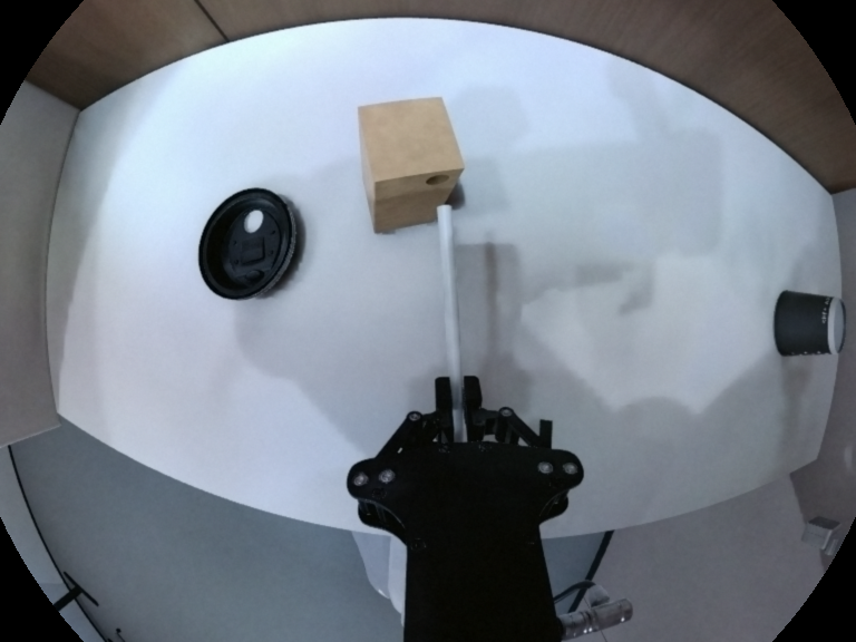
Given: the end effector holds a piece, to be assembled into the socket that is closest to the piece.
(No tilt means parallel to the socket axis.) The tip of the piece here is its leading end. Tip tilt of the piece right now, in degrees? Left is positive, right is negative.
-11°
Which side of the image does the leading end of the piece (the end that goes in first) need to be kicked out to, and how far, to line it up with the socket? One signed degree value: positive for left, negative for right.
11°
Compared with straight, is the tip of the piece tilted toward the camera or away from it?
The tip is tilted 3° toward the camera.
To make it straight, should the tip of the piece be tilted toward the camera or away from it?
The tip should be tilted 3° away from the camera.
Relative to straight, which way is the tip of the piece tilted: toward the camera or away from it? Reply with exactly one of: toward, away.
toward
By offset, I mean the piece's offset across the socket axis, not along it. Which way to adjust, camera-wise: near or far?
Near.
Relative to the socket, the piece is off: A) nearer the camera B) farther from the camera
B
